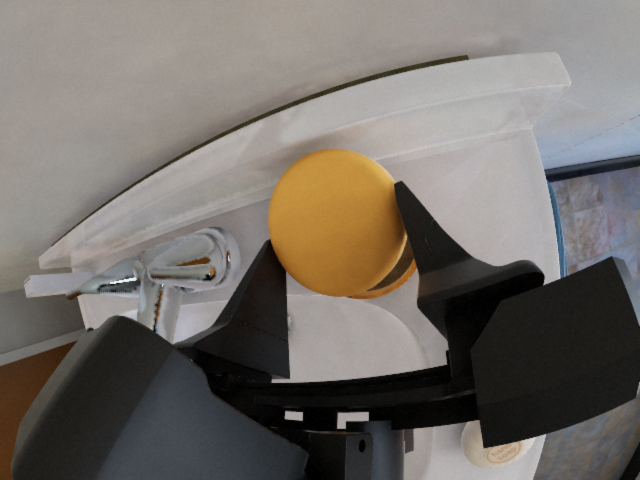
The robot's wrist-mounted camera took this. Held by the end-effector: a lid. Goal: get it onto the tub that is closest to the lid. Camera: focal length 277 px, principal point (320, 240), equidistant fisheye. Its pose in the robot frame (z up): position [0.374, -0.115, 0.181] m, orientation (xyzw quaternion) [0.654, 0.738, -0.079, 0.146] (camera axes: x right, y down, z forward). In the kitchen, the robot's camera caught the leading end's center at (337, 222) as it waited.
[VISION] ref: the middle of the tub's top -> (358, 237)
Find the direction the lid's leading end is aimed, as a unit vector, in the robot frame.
[-0.09, 0.15, -0.99]

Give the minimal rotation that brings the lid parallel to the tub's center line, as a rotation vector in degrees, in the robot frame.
[-8, -5, 0]

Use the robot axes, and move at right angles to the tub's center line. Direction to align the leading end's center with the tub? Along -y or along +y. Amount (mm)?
+y, 10.8 mm

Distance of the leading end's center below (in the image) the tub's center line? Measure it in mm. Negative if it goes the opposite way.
-7.9

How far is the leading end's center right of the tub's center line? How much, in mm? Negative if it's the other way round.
-10.0

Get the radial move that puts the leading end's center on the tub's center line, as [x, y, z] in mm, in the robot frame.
[6.8, 10.8, 0.0]

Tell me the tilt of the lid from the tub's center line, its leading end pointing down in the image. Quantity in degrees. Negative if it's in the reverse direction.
-4

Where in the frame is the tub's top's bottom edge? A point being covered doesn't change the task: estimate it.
(357, 299)

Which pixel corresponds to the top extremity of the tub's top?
(358, 173)

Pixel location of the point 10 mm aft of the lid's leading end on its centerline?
(328, 224)

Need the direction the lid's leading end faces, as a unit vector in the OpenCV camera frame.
[0.46, -0.14, 0.88]

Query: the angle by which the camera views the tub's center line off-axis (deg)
11°

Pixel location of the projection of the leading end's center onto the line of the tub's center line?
(356, 238)
